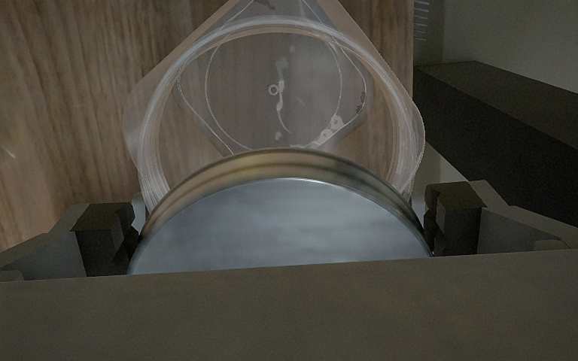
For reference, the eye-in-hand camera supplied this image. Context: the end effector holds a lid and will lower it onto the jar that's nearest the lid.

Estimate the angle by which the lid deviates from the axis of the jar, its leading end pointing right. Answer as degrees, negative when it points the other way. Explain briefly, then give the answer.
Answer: Leading end at [283, 283]
10 mm back along its center line: [283, 306]
If it were straight, that would be at [284, 303]
The difference has a component of 0.6 px left
At about 3.76 px/mm, that's 0.6 / 3.76 = 0.2 mm
Its rear end leans asin(0.2 / 10) = 1° that way, so its leading end points right
Answer: 1
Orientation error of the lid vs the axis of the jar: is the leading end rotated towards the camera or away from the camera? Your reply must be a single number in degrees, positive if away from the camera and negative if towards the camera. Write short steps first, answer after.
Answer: Leading end at [283, 283]
10 mm back along its center line: [283, 306]
If it were straight, that would be at [284, 303]
The difference has a component of 2.9 px away from the camera
At about 3.21 px/mm, that's 2.9 / 3.21 = 0.9 mm
Its rear end leans asin(0.9 / 10) = 5° that way, so its leading end points towards the camera
Answer: -5
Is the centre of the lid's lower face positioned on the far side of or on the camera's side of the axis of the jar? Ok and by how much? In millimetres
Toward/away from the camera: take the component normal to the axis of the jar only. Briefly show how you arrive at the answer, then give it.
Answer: Leading end at [283, 283], jar at [277, 171]
Gap along the axis ≈ 5.3 mm
Pushed straight on, it lands at [282, 273]
Its miss has a component of 102.1 px away from the camera
Scale that way ≈ 3.21 px/mm
Offset = 102.1 / 3.21 = 31.8 mm
Answer: 31.8 mm to the far side
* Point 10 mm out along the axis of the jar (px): [278, 184]
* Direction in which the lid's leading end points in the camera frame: [-0.02, -0.43, 0.90]
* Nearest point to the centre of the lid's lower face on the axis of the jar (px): [278, 178]
